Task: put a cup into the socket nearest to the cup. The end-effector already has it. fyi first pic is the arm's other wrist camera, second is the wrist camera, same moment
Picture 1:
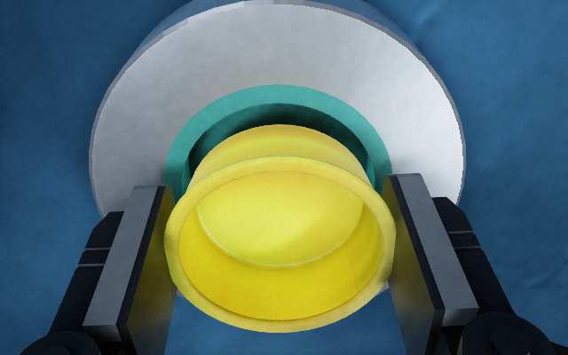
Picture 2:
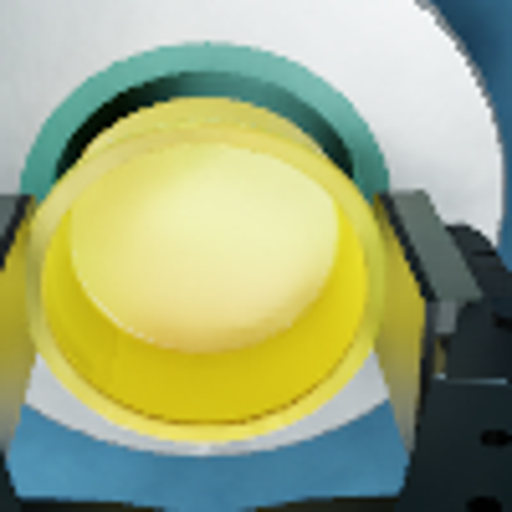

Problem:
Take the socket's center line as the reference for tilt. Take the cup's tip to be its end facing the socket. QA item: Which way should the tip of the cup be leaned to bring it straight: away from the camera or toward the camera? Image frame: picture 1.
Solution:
The tip should be leaned 2.3° away from the camera.
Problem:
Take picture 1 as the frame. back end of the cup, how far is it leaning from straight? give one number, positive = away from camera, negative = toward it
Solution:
+2.3°
